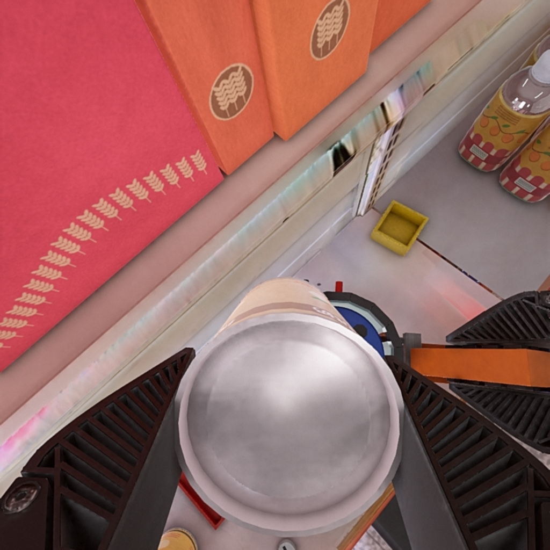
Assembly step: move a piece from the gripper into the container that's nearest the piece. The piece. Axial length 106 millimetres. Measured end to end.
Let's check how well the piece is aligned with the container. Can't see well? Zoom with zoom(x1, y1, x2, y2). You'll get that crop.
zoom(120, 180, 450, 510)
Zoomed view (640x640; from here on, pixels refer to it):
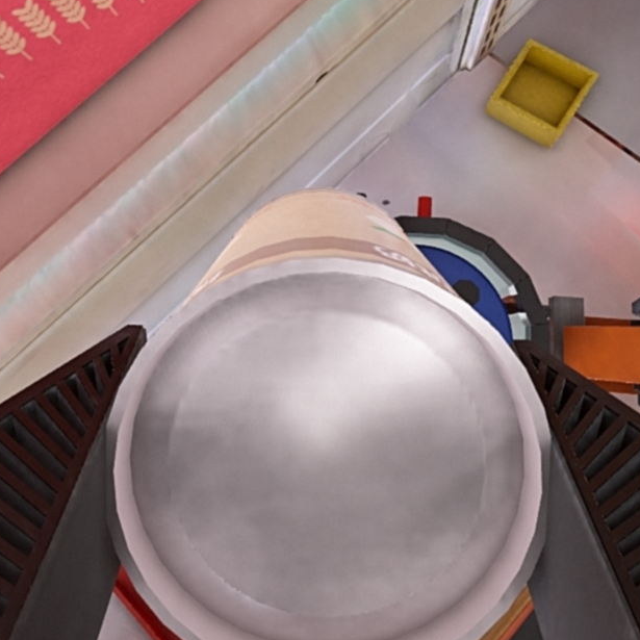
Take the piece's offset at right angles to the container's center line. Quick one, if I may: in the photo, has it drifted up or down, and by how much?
Up, 15 mm
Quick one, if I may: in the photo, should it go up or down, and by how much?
Down, 15 mm
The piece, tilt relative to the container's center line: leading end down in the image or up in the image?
up
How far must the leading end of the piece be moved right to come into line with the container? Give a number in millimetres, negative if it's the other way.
30
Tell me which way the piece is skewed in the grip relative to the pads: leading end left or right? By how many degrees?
0 degrees
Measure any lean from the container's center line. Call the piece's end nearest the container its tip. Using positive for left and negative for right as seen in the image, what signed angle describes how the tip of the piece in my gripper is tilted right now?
5°
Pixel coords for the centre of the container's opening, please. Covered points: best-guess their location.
(420, 338)
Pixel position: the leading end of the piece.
(319, 286)
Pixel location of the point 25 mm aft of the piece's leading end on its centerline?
(320, 310)
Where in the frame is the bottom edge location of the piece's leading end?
(320, 384)
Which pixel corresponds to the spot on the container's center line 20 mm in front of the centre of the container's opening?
(424, 337)
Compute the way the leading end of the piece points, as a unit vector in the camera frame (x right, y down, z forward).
[0.02, -0.09, 1.00]
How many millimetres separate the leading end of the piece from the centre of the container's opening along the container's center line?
Unclear from nearly end-on: roughly 0 to 15 mm. A look from the side would help.
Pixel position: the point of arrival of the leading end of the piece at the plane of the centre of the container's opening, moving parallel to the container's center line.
(323, 290)
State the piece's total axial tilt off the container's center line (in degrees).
21
